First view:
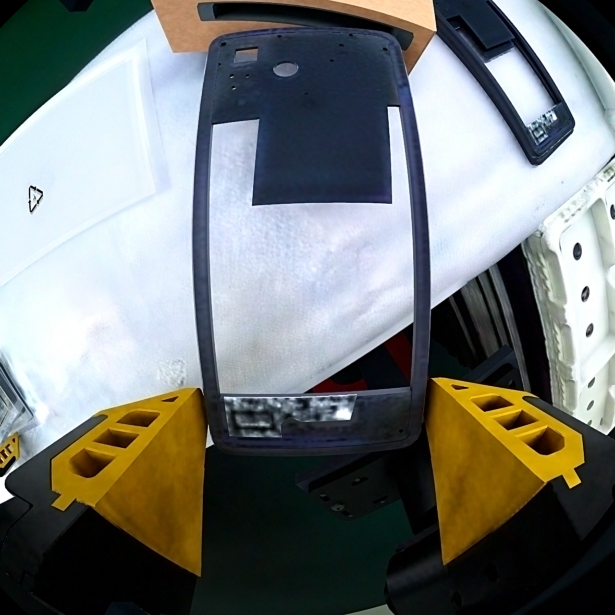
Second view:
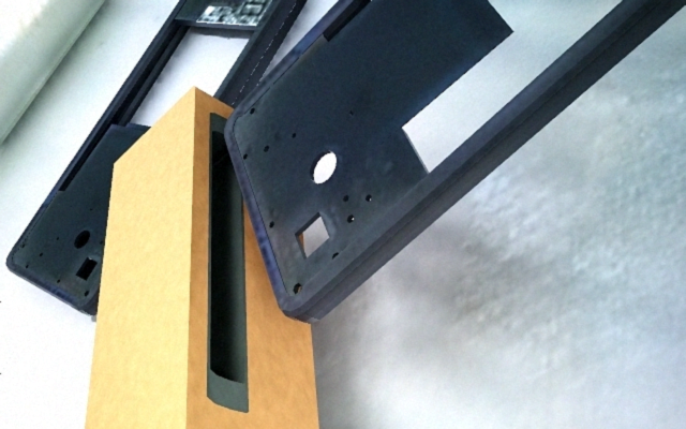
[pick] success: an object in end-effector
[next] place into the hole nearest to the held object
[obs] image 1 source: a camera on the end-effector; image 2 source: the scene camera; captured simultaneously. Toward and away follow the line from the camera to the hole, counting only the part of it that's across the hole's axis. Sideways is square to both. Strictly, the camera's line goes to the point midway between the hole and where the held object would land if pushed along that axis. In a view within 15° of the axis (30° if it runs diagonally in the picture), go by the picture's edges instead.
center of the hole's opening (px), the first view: (302, 16)
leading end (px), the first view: (304, 30)
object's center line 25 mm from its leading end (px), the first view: (305, 71)
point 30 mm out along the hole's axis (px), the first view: (287, 56)
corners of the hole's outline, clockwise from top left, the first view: (211, 3), (399, 29), (391, 44), (214, 19)
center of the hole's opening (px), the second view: (226, 243)
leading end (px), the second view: (254, 219)
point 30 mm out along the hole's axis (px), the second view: (304, 182)
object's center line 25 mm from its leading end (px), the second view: (321, 154)
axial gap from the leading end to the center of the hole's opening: 10 mm
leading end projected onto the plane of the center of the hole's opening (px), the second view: (231, 237)
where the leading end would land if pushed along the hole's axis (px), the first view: (308, 19)
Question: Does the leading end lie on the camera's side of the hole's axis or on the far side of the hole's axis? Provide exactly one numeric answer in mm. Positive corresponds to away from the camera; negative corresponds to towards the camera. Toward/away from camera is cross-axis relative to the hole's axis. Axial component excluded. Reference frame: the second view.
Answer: +3
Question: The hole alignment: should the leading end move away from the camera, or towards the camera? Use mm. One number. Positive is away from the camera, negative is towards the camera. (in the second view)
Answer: -3
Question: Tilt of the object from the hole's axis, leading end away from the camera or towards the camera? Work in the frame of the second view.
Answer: towards
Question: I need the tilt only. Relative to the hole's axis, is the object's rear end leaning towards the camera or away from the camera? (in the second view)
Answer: away
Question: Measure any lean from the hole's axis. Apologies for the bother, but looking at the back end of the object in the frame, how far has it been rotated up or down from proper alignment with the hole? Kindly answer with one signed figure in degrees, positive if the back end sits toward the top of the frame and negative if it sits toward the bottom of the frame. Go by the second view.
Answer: +5°
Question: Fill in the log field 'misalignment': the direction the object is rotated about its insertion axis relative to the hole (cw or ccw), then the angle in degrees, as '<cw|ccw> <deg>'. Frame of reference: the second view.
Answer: ccw 4
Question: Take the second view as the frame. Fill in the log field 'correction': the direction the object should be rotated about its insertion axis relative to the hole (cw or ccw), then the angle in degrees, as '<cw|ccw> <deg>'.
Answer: cw 4
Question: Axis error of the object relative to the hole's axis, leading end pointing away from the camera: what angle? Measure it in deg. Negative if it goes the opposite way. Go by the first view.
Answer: -1
